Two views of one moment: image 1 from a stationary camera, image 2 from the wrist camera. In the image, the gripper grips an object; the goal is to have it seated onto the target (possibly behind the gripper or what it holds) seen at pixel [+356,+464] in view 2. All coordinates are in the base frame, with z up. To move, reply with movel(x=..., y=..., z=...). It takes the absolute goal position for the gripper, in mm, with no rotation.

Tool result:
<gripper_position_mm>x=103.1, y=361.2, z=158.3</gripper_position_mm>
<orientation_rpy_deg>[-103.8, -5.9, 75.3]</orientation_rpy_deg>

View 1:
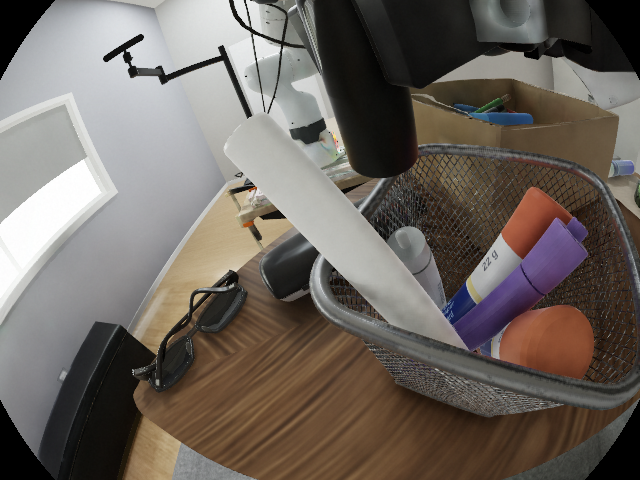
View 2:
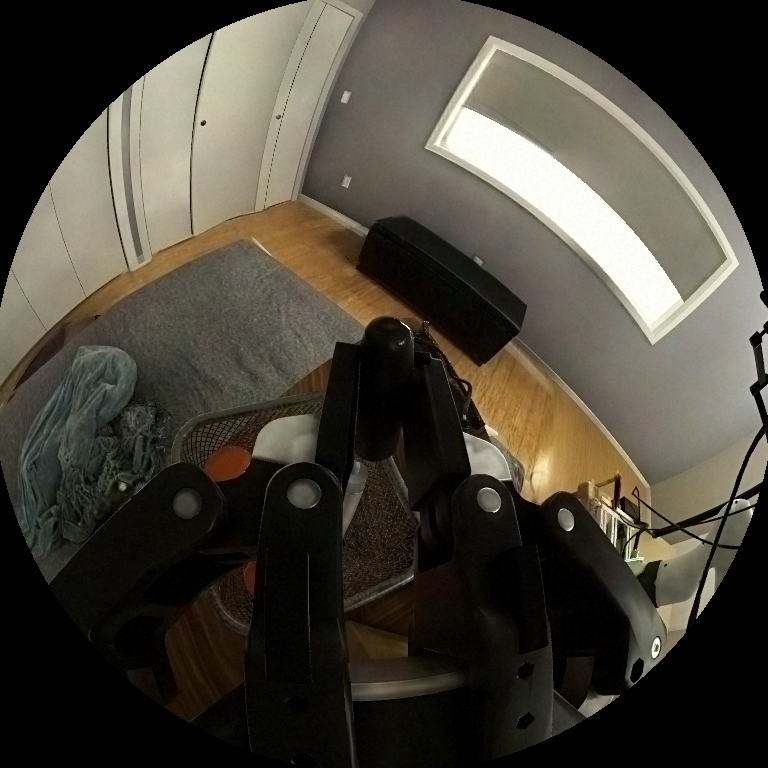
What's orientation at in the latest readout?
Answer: [-103.8, -5.9, 75.3]

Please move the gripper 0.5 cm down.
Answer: movel(x=103.1, y=361.2, z=153.3)
